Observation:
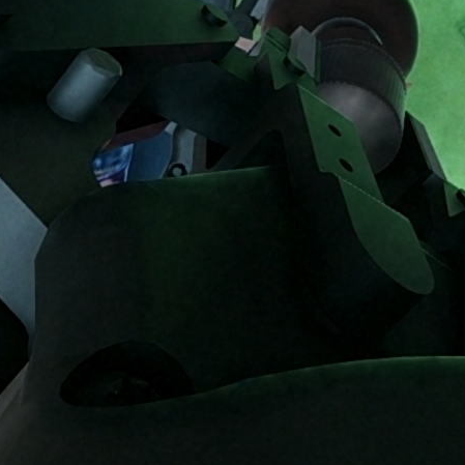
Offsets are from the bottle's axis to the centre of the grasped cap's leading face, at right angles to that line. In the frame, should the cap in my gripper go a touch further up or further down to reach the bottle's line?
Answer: up
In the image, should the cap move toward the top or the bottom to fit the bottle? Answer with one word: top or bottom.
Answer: top
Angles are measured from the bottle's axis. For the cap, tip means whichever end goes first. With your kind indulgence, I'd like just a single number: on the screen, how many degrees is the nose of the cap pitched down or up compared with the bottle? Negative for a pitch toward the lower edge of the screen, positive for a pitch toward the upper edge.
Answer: +16°
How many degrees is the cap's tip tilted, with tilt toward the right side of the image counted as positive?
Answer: 10°
